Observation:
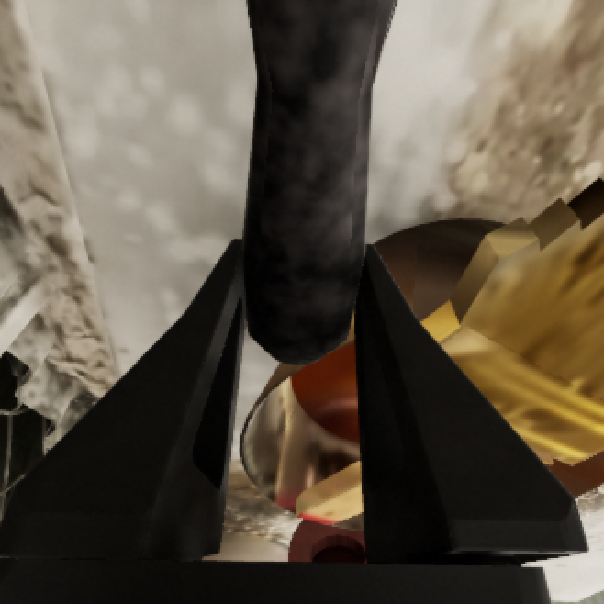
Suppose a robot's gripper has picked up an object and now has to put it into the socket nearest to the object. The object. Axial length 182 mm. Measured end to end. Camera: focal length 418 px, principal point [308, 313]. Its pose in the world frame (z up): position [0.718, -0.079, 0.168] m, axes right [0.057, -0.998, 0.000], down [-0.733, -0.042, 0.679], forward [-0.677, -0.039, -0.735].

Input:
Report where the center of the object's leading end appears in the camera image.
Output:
[296, 352]

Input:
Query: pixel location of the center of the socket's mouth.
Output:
[337, 554]

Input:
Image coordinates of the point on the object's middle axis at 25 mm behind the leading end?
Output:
[301, 298]

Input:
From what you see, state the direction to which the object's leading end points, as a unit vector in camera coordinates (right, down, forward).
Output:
[-0.07, 0.69, 0.72]

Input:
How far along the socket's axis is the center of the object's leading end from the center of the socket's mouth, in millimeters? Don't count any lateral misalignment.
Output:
Unclear at this size: about 170 to 201 mm. A closer look would help.

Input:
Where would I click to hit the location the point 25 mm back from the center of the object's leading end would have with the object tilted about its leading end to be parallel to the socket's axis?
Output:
[290, 294]

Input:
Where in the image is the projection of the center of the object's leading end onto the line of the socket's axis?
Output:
[332, 356]

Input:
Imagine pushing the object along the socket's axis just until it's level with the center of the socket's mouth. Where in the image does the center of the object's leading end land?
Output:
[319, 551]

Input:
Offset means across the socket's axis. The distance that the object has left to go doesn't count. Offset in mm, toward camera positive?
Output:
-2.6 mm

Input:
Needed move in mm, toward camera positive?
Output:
2.6 mm

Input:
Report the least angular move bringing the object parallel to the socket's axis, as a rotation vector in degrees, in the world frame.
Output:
[0, 3, 7]

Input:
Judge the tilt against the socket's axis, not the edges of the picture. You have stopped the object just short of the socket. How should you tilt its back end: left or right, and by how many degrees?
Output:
Left, 7°

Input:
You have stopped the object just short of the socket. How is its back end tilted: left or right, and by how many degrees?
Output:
Right, 7°

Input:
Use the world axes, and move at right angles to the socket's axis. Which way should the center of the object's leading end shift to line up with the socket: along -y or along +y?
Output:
-y

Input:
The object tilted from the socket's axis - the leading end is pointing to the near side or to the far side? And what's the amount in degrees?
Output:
4 degrees to the far side

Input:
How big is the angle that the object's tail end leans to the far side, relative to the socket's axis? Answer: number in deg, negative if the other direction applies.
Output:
-4

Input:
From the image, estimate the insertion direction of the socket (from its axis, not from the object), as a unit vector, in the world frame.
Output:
[-0.99, -0.11, 0.00]
